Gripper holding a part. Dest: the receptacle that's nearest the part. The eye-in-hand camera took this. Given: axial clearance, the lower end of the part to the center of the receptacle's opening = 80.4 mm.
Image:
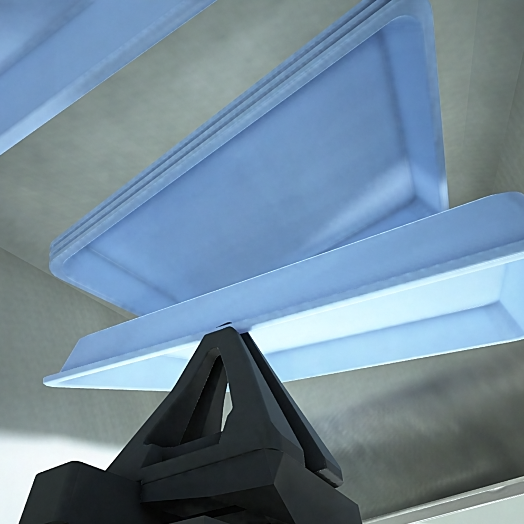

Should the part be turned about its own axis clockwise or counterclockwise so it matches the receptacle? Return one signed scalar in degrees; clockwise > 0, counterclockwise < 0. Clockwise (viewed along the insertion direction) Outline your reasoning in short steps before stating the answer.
Across its leading end, its midline runs from [164, 352] to [506, 261]
Matched to the receptacle, that would run from [157, 351] to [504, 266]
So it's rolled about 4° counterclockwise
Answer: +4
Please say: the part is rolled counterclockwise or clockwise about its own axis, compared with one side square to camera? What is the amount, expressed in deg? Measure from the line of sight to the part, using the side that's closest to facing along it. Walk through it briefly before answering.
Across its leading end, its midline runs from [164, 352] to [506, 261]
Square to the camera, that would run from [124, 341] to [483, 291]
So it's rolled about 23° counterclockwise
Answer: Counterclockwise, 23°
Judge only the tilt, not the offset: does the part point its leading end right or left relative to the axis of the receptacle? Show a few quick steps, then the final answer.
Leading end at [295, 317]
30 mm back along its center line: [301, 358]
If it were straight, that would be at [308, 354]
The difference has a component of 7.9 px left
At about 1.47 px/mm, that's 7.9 / 1.47 = 5.4 mm
Its rear end leans asin(5.4 / 30) = 10° that way, so its leading end points right
Answer: Right
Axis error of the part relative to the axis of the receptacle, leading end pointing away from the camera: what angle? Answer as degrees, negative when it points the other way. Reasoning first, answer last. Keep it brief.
Leading end at [295, 317]
30 mm back along its center line: [301, 358]
If it were straight, that would be at [308, 354]
The difference has a component of 3.6 px farther from the camera
At about 0.57 px/mm, that's 3.6 / 0.57 = 6.3 mm
Its rear end leans asin(6.3 / 30) = 12° that way, so its leading end points closer to the camera
Answer: -12
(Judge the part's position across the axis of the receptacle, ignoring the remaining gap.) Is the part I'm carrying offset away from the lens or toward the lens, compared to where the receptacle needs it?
It's offset toward the lens.
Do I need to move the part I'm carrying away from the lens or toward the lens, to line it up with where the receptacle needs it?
I need to move it away from the lens.
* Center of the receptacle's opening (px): [268, 243]
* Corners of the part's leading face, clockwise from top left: [74, 338], [523, 180], [498, 298], [222, 361]
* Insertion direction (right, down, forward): [-0.24, -0.85, 0.46]
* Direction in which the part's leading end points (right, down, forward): [-0.11, -0.96, 0.24]
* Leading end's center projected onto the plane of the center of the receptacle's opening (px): [268, 236]
